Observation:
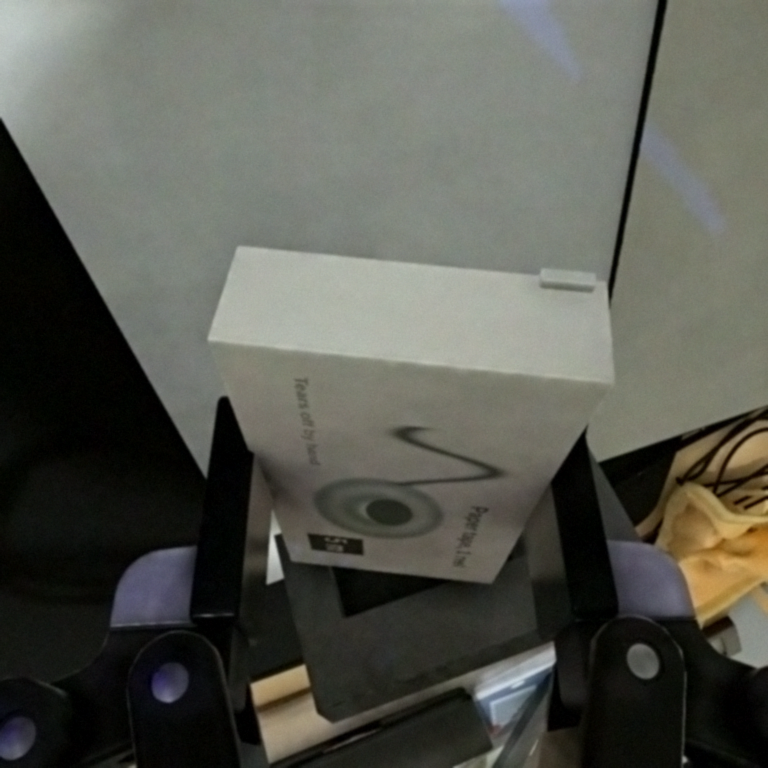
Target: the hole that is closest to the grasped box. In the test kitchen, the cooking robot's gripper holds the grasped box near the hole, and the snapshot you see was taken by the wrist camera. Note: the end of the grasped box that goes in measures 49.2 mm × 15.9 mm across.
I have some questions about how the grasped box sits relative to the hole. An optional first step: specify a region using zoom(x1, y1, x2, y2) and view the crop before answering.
zoom(190, 310, 640, 760)
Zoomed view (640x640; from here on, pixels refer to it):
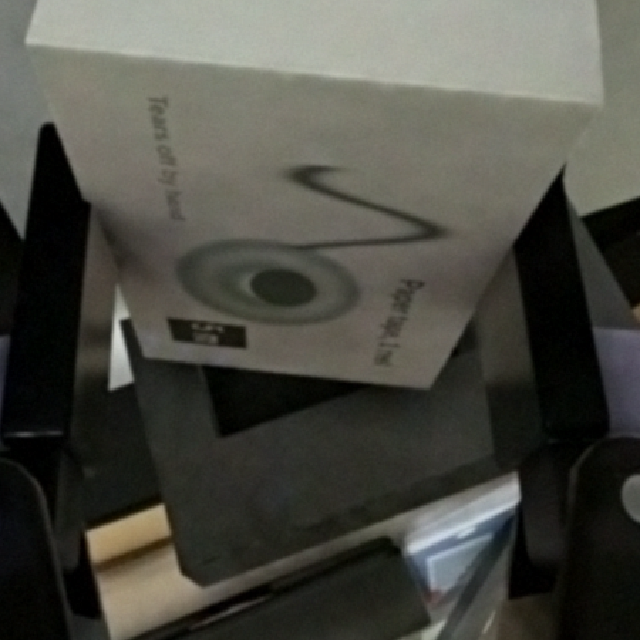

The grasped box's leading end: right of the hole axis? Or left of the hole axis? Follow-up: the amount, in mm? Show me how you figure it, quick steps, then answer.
Leading end at (290, 329), hole at (340, 340)
Gap along the axis ≈ 6.1 mm
Pushed straight in, it lands at (291, 339)
Its miss has a component of 48.2 px left
Scale that way ≈ 5.54 px/mm
Offset = 48.2 / 5.54 = 8.7 mm
So: 8.7 mm left

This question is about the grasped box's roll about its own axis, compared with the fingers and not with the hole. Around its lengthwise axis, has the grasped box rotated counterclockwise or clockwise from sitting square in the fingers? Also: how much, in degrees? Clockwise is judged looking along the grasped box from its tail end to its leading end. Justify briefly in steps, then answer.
Across its leading end, its midline runs from (152, 313) to (430, 344)
Square in the fingers, that would run from (150, 330) to (430, 327)
So it's rolled about 7° clockwise
So: 7 degrees clockwise

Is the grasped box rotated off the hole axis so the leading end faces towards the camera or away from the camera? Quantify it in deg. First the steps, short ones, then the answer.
Leading end at (290, 329)
50 mm back along its center line: (303, 207)
If it were straight, that would be at (277, 204)
The difference has a component of 3.4 px towards the camera
At about 7.08 px/mm, that's 3.4 / 7.08 = 0.5 mm
Its tail end leans asin(0.5 / 50) = 1° that way, so its leading end points away from the camera
So: 1 degree away

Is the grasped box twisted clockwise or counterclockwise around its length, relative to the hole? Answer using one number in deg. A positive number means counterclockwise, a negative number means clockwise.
-24

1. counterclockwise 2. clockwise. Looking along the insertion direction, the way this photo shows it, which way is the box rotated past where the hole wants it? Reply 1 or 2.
2

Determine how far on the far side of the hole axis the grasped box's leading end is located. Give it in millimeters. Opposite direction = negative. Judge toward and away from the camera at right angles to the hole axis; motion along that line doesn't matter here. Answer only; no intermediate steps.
0.4

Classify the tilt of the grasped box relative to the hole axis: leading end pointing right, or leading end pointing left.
Left

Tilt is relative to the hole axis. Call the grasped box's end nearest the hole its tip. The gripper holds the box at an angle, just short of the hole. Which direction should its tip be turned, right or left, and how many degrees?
Right, 4 degrees

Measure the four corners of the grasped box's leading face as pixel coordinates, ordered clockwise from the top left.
(159, 271), (431, 300), (430, 390), (144, 358)

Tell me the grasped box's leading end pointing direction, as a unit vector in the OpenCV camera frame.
[-0.02, 0.52, 0.85]
